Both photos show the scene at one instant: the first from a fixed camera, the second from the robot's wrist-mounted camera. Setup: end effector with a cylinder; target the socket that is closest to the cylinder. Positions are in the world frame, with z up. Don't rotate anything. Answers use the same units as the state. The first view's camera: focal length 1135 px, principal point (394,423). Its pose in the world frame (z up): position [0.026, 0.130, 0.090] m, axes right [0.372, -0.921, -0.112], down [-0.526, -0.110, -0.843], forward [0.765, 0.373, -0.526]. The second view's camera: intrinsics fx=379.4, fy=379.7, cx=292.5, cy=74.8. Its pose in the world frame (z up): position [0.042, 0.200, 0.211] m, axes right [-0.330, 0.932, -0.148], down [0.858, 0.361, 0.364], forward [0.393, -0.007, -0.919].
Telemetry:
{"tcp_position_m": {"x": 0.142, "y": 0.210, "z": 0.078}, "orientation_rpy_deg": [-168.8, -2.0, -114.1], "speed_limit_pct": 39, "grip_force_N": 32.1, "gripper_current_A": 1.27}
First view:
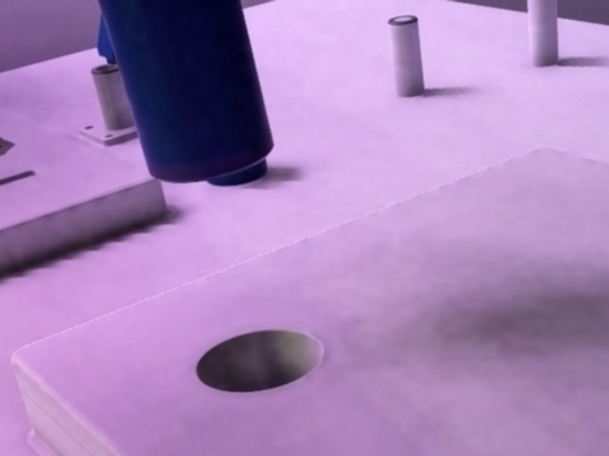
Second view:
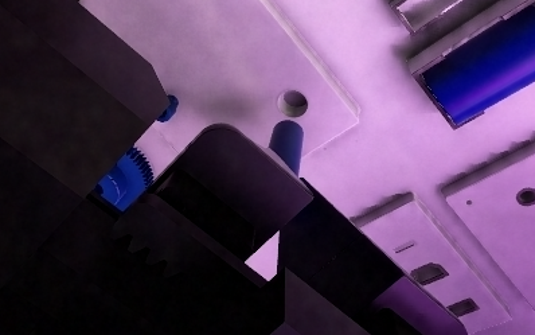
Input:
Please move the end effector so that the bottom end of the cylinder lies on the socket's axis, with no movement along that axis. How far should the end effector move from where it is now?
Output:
{"x": -0.003, "y": -0.003, "z": 0.000}

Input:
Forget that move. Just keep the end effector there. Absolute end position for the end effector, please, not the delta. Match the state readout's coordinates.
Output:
{"x": 0.142, "y": 0.210, "z": 0.078}

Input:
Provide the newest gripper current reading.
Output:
1.27 A
